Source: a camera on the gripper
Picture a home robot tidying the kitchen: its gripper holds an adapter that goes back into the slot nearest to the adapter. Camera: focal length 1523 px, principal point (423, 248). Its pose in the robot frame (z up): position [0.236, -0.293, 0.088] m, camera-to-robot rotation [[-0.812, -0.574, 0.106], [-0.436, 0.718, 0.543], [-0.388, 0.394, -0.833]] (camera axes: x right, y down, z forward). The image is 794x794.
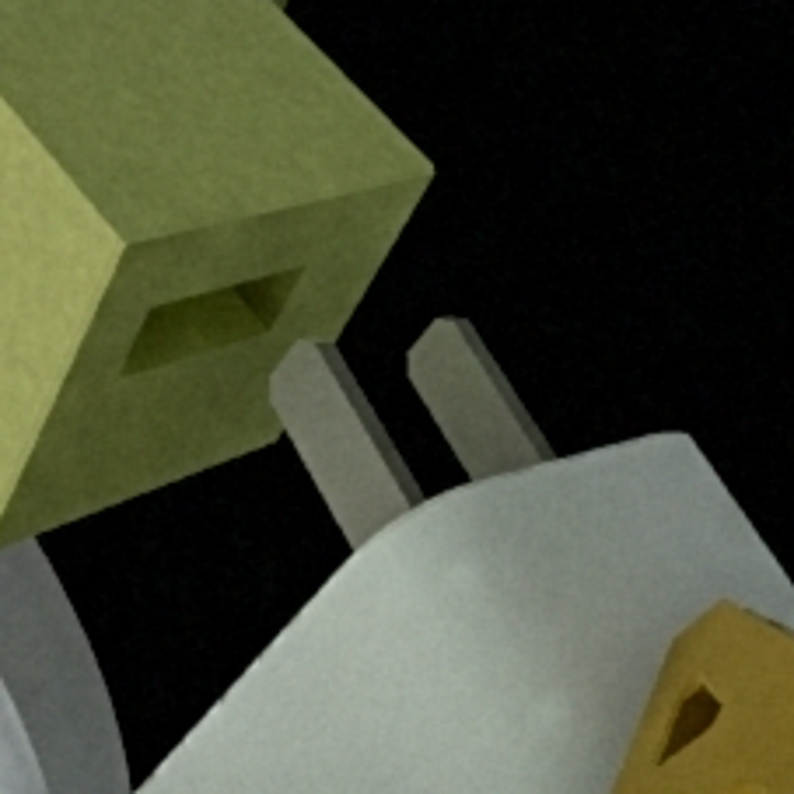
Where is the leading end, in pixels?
(363, 345)

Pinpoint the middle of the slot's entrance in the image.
(214, 320)

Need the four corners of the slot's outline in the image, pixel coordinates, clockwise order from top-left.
(150, 307), (306, 264), (269, 332), (115, 380)

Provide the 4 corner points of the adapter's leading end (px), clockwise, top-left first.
(305, 328), (459, 306), (414, 359), (262, 386)

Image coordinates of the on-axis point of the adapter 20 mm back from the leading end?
(515, 596)

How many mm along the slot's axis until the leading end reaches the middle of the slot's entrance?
10.4 mm

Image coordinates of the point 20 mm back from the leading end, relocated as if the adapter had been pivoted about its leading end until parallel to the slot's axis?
(560, 564)

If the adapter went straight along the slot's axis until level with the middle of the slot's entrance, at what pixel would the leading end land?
(272, 243)

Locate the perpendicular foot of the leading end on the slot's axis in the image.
(301, 423)

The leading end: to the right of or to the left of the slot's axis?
Right

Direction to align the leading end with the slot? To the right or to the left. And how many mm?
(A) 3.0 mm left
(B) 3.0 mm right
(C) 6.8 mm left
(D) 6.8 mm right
C

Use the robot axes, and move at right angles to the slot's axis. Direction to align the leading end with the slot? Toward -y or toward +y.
+y

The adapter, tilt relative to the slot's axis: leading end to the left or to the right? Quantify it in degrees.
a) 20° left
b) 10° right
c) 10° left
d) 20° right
b

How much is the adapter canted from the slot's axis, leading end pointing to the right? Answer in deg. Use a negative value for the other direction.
10

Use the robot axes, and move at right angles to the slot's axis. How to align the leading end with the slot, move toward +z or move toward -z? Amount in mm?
1.9 mm +z

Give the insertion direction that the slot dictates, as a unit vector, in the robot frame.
[0.94, 0.00, -0.33]

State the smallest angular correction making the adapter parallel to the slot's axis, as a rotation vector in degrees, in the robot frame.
[2, -8, 6]

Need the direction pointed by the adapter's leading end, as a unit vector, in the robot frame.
[0.88, -0.11, -0.46]

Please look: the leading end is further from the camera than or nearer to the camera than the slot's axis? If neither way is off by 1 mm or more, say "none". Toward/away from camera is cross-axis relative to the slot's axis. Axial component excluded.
Nearer

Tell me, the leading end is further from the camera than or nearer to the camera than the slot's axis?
Nearer

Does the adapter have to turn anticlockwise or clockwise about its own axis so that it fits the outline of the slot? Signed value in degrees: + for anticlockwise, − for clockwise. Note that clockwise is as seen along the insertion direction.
1

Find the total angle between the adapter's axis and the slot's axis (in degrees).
10
